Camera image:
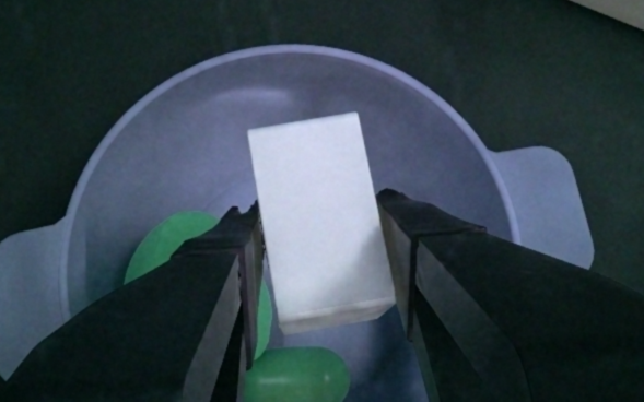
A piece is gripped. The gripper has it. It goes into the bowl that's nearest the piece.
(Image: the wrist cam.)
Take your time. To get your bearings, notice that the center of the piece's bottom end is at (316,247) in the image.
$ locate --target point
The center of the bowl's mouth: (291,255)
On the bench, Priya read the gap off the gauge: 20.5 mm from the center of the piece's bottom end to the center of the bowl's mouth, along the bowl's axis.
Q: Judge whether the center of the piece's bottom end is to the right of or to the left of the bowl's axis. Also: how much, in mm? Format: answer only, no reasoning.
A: Right, 6 mm
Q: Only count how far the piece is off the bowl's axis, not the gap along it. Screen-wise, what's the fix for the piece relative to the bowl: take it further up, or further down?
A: Take it further up on the screen.
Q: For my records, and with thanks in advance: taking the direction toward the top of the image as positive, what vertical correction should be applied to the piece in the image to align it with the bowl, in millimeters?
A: +2 mm
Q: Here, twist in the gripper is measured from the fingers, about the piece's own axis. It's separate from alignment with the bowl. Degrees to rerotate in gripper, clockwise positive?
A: +7°
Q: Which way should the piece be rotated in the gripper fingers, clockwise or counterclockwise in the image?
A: Clockwise
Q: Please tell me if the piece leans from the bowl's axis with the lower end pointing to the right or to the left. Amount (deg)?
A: 0°
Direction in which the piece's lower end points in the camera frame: [0.00, 0.26, 0.97]
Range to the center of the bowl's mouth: 18.8 cm
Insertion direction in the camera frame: [-0.01, 0.26, 0.97]
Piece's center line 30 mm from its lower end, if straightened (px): (319,219)
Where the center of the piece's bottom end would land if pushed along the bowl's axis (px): (314,261)
